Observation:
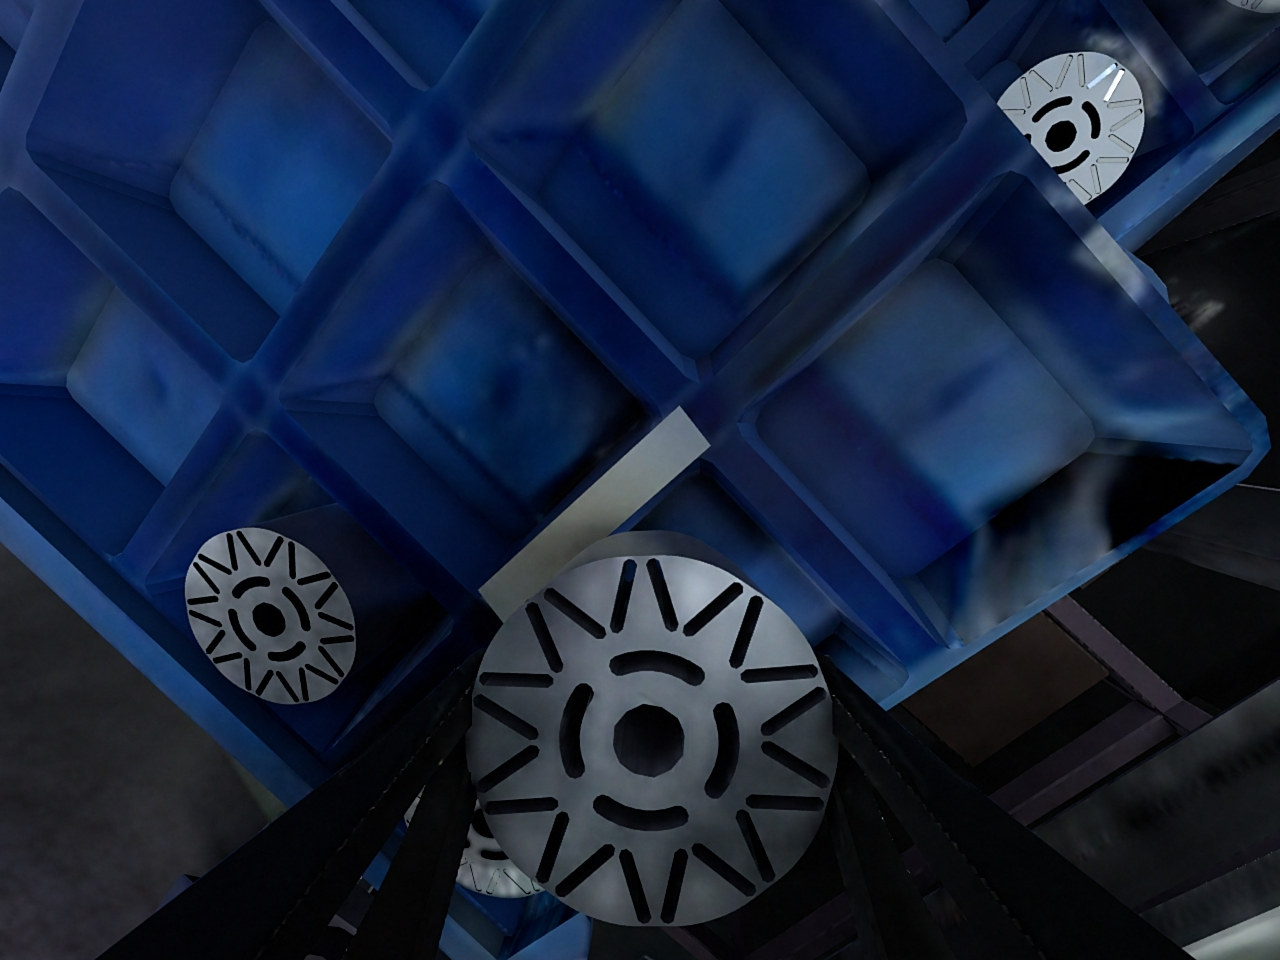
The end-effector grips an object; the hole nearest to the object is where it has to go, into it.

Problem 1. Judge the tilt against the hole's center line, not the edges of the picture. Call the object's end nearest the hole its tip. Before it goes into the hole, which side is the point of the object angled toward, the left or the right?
It's angled toward the left.
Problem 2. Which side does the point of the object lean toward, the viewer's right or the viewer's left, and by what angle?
The viewer's left, 5°
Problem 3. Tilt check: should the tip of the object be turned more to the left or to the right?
right
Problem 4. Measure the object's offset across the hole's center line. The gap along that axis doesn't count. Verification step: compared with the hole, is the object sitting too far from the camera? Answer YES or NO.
NO
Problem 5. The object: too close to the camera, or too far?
Too close
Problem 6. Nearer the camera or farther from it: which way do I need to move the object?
Farther from it.
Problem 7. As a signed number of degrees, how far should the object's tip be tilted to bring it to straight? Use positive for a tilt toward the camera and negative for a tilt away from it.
+11°
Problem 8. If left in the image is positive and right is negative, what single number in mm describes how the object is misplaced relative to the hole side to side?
+16.3 mm
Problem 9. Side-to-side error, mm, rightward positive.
-16.3 mm
